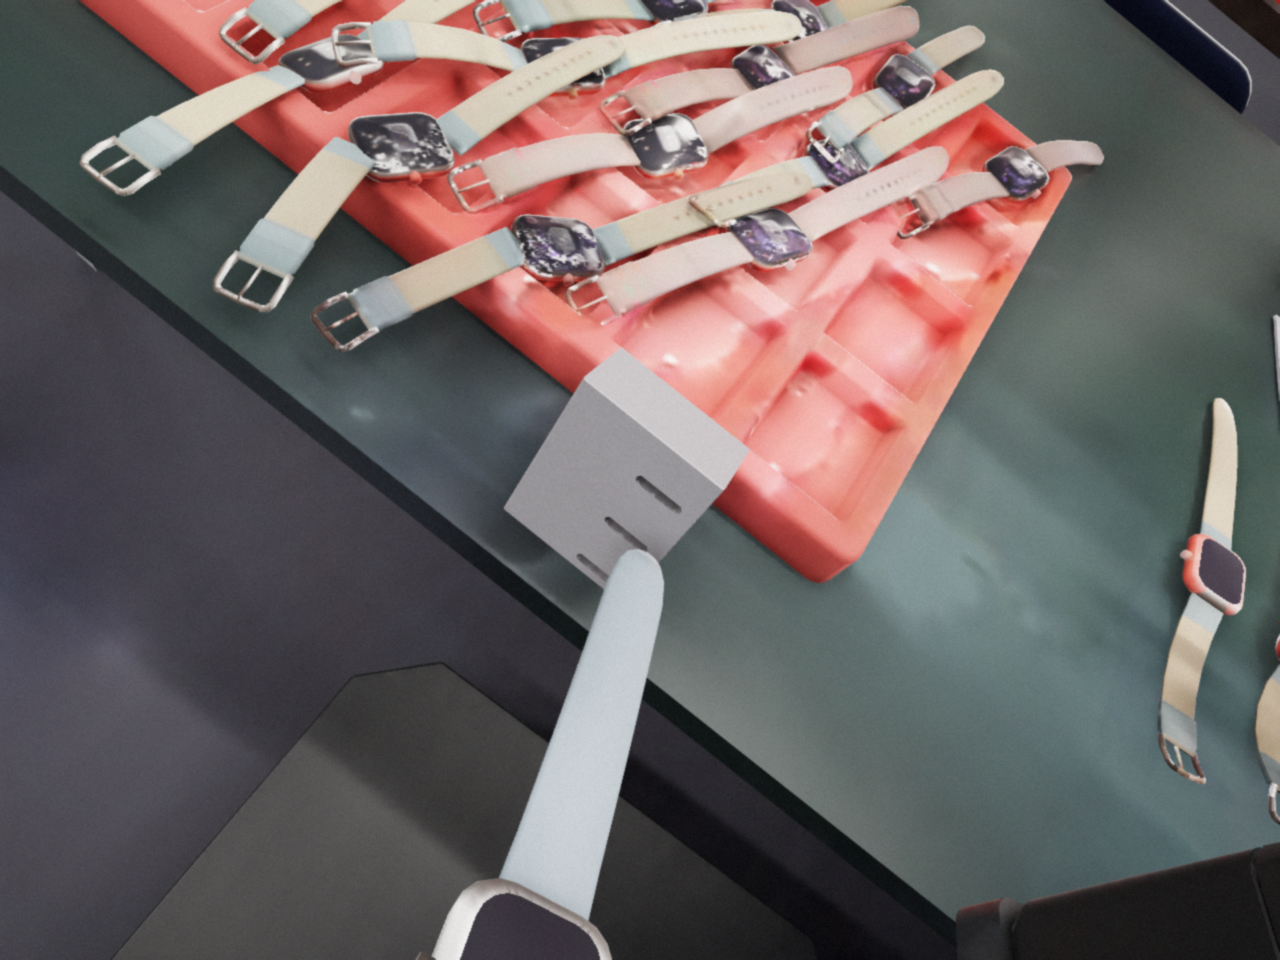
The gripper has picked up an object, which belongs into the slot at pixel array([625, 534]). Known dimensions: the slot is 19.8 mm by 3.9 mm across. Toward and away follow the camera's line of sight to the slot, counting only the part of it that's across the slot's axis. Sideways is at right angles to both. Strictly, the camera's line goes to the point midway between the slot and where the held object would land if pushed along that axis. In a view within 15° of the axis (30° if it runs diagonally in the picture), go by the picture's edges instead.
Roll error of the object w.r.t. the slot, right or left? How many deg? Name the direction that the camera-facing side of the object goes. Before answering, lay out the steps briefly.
Across its leading end, its midline runs from (635, 548) to (656, 560)
Matched to the slot, that would run from (635, 548) to (655, 560)
So it's rolled about 2° left
Answer: left, 2°
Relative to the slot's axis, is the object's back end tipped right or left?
right
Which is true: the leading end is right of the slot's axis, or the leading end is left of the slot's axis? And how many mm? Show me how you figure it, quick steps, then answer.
Leading end at (645, 554), slot at (625, 534)
Gap along the axis ≈ 5.5 mm
Pushed straight in, it lands at (651, 546)
Its miss has a component of 27.5 px right
Scale that way ≈ 2.72 px/mm
Offset = 27.5 / 2.72 = 10.1 mm
Answer: right, 10.1 mm
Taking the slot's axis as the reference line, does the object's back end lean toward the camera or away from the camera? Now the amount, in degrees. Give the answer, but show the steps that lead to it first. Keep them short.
Leading end at (645, 554)
50 mm back along its center line: (620, 644)
If it were straight, that would be at (582, 644)
The difference has a component of 19.0 px toward the camera
At about 2.15 px/mm, that's 19.0 / 2.15 = 8.8 mm
Its back end leans asin(8.8 / 50) = 10° that way, so its leading end points away from the camera
Answer: toward, 10°
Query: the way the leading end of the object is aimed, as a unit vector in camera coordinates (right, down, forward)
[0.16, -0.46, 0.88]
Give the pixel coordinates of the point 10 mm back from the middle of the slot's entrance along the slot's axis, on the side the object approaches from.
(614, 549)
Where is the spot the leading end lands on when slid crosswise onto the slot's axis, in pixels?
(619, 542)
